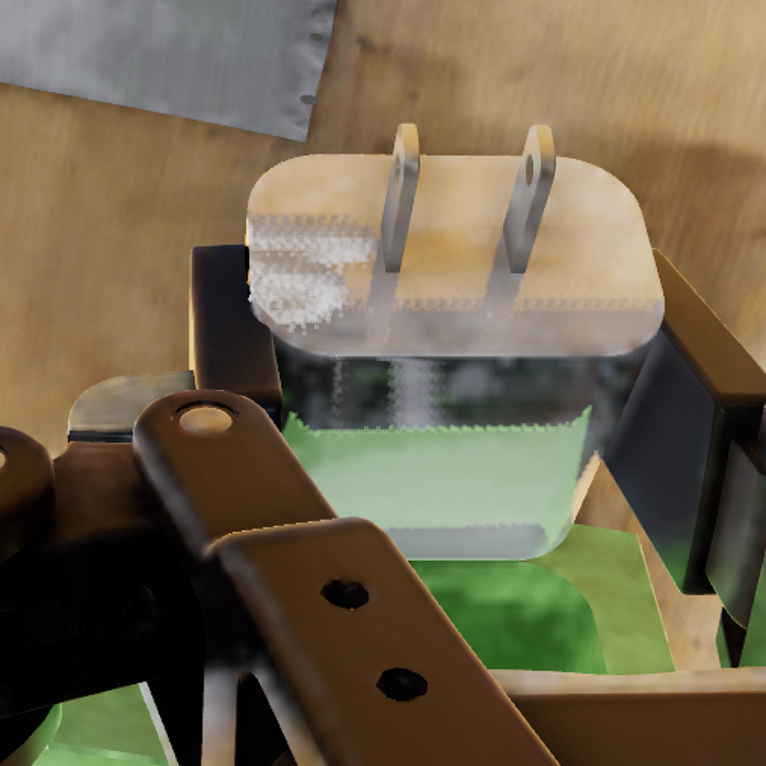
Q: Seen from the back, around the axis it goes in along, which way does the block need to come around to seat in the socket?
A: Clockwise
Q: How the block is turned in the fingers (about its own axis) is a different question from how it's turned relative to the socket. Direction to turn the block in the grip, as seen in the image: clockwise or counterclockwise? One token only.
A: counterclockwise
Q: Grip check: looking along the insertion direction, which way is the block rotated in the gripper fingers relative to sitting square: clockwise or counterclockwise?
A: Clockwise
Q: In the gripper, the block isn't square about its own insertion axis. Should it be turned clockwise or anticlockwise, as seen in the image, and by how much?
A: anticlockwise, 2°
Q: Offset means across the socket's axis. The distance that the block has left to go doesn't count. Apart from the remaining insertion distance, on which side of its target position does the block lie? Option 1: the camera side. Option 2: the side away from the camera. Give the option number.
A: 2
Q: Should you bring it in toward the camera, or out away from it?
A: In toward the camera
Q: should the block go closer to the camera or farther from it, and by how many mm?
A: closer to the camera, 3 mm
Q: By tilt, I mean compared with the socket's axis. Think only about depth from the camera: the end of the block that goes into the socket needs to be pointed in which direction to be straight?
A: Toward the camera
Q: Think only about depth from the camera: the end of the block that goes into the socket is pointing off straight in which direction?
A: Away from the camera
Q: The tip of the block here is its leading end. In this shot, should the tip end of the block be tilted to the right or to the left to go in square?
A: It should be tilted to the left.
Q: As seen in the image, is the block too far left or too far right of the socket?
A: Too far left
